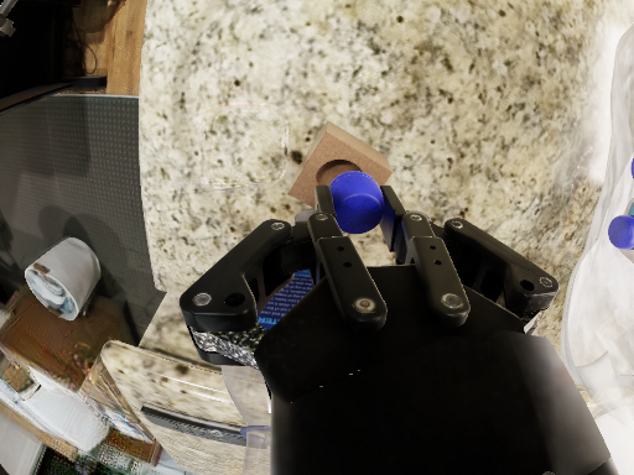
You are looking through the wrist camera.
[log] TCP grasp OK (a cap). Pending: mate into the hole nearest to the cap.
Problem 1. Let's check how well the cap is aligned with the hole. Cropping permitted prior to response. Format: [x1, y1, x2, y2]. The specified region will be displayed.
[270, 110, 400, 240]
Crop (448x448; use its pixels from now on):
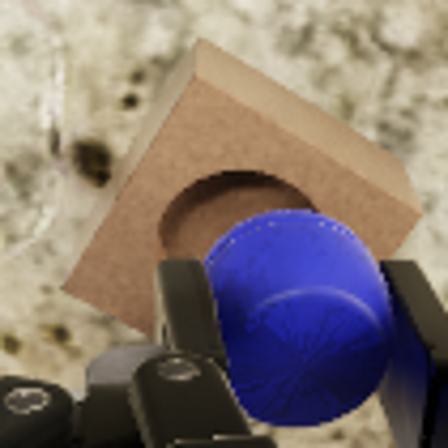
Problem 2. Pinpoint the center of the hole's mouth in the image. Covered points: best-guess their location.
(241, 252)
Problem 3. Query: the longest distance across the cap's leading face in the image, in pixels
176 px
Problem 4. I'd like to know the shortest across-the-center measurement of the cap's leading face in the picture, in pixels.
149 px
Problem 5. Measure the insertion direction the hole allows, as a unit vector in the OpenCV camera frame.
[0.06, -0.56, 0.83]
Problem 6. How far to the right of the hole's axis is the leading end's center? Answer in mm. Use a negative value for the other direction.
7
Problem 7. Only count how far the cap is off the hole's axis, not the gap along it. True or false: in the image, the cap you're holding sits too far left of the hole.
False
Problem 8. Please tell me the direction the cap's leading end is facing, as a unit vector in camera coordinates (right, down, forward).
[-0.03, -0.63, 0.78]
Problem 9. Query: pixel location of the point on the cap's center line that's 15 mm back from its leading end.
(296, 333)
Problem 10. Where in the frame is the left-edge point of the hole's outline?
(154, 257)
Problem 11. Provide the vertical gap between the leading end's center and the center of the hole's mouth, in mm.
18 mm
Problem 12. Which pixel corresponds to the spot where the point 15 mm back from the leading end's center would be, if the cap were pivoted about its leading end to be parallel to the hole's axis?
(288, 326)
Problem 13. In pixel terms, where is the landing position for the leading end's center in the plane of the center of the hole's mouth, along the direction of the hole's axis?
(279, 240)
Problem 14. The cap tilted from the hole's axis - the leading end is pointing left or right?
left
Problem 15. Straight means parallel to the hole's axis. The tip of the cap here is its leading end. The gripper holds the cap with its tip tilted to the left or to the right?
The tip is tilted to the left.
